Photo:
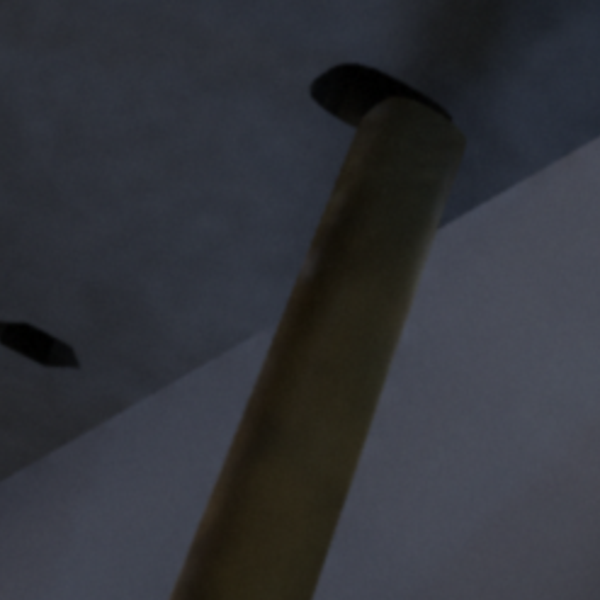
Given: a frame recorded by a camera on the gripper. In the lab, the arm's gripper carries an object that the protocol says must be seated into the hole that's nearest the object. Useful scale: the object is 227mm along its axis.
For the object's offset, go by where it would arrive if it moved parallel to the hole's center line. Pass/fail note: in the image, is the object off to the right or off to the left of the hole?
Off to the right
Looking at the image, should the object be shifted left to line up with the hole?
Yes
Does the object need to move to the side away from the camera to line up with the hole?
Yes
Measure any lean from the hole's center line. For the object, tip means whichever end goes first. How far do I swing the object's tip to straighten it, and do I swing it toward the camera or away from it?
12.1°, toward the camera
